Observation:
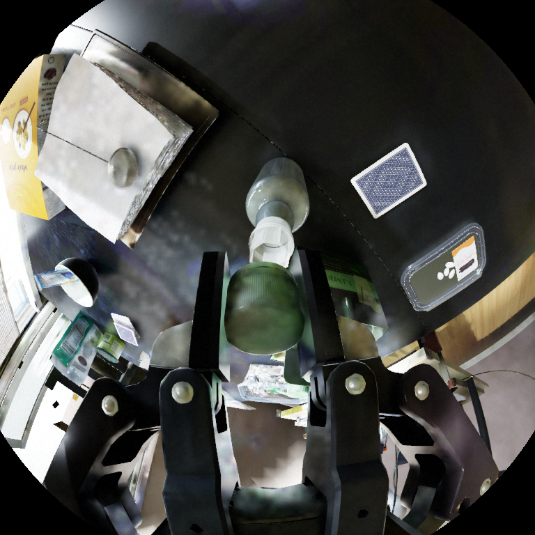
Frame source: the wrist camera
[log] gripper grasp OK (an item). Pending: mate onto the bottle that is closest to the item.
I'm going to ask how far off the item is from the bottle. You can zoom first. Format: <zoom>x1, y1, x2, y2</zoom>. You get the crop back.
<zoom>170, 160, 390, 380</zoom>
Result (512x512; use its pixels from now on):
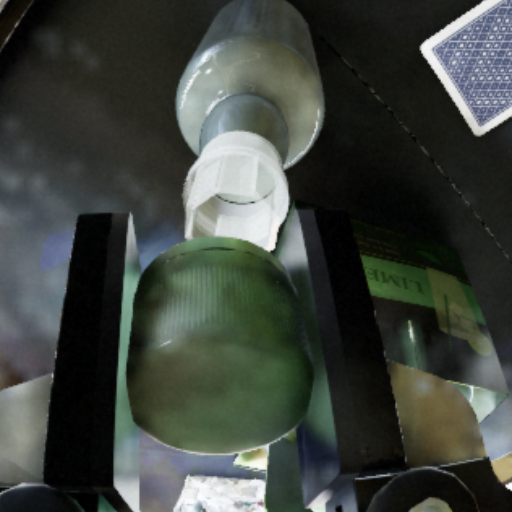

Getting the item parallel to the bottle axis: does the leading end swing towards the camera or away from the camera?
towards

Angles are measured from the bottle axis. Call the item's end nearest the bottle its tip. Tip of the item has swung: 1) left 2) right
1

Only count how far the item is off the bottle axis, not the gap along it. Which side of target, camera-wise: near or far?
Near.
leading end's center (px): (215, 303)
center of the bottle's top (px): (231, 227)
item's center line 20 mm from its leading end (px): (220, 404)
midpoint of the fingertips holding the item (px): (212, 251)
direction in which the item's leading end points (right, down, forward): [-0.05, -0.55, 0.84]

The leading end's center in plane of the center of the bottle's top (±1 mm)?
no
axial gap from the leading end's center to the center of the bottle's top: 29.4 mm
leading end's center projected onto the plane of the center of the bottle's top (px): (231, 201)
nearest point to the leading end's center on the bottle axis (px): (215, 332)
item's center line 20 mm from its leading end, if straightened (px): (197, 411)
